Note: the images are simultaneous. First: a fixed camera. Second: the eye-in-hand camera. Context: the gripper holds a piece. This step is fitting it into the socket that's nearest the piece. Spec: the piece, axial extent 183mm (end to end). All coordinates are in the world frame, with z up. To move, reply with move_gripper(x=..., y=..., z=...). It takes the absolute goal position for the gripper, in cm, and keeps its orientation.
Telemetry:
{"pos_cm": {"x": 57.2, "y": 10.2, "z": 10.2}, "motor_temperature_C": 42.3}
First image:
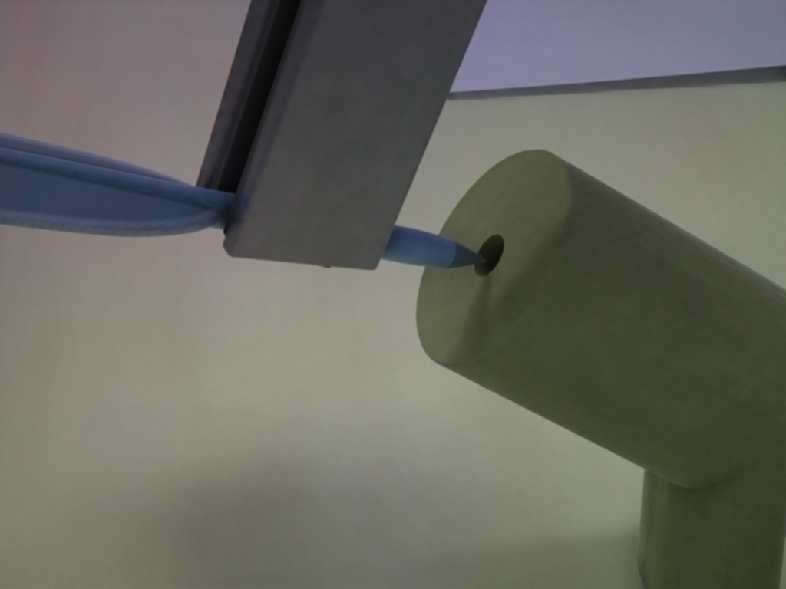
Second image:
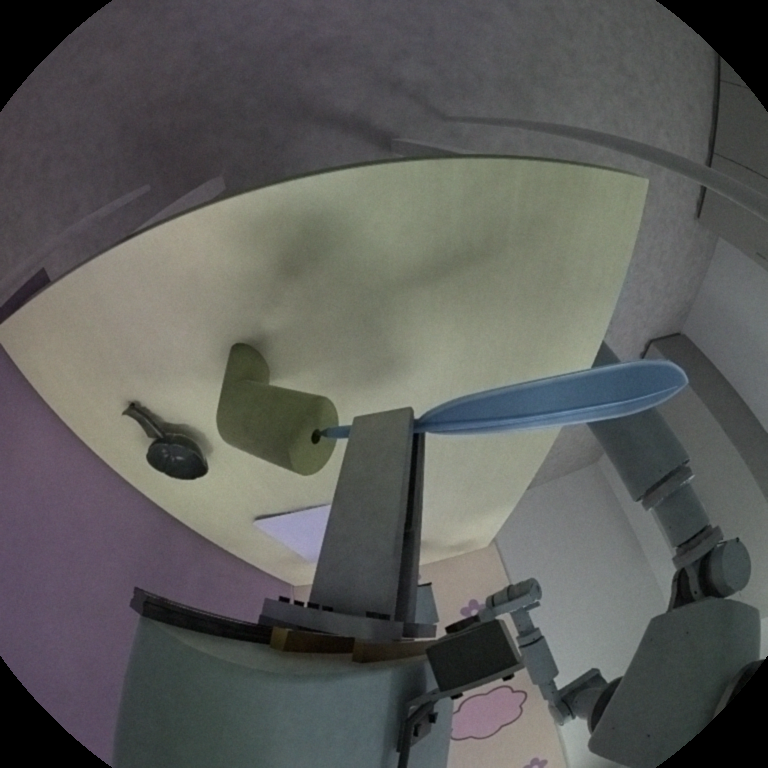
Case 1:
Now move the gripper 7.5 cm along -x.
move_gripper(x=49.7, y=10.2, z=10.2)
